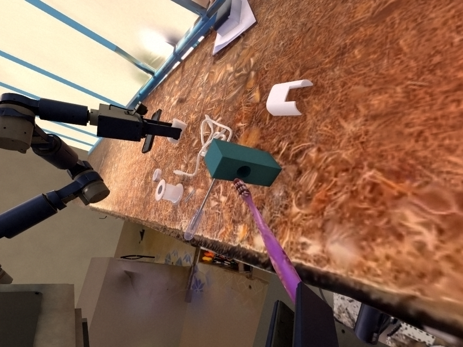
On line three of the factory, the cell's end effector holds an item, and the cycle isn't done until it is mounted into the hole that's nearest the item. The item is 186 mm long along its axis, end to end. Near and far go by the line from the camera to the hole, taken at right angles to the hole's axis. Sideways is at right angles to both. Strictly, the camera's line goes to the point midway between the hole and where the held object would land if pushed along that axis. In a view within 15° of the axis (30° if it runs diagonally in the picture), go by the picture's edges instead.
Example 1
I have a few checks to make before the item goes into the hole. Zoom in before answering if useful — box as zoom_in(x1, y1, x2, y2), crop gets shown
zoom_in(200, 110, 300, 210)
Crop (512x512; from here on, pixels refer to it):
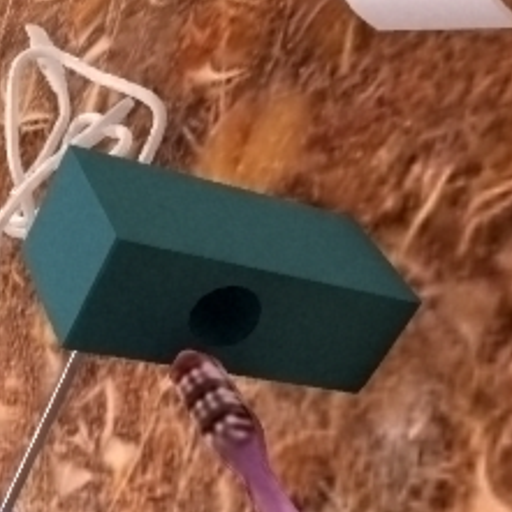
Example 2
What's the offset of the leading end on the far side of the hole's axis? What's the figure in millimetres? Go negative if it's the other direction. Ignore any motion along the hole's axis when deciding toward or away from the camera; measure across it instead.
+1.5
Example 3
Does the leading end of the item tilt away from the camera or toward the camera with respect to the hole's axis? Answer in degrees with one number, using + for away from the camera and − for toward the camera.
0
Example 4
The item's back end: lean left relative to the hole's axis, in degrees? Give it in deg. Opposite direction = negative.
-1
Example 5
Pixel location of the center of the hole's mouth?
x=225, y=317
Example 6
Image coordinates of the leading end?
x=189, y=359
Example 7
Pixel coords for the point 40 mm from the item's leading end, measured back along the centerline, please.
x=257, y=482
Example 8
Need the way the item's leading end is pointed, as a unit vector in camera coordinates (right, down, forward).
[-0.33, -0.61, 0.72]
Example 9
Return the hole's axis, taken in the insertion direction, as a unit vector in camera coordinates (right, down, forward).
[-0.32, -0.62, 0.71]
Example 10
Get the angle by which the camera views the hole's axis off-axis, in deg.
46°
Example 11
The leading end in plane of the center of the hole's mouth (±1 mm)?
no
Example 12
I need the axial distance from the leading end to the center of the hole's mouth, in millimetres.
4.8 mm
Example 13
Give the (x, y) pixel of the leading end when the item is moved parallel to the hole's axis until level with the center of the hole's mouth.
x=182, y=346
